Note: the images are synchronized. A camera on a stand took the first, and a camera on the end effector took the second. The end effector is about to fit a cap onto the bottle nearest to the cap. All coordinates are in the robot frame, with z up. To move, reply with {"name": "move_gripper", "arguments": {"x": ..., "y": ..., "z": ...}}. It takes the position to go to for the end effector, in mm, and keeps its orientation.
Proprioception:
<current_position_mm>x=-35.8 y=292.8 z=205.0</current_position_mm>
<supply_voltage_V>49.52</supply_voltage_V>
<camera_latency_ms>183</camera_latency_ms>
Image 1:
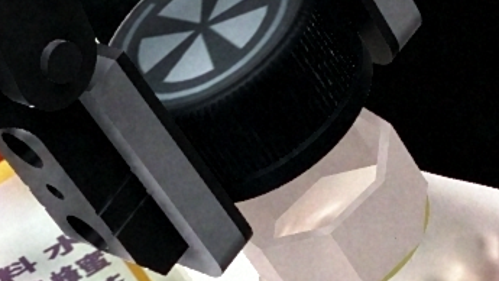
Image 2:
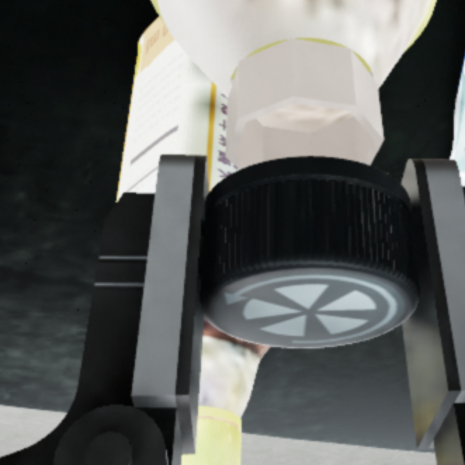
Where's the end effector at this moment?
x=-35.8 y=292.8 z=205.0

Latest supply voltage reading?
49.52 V
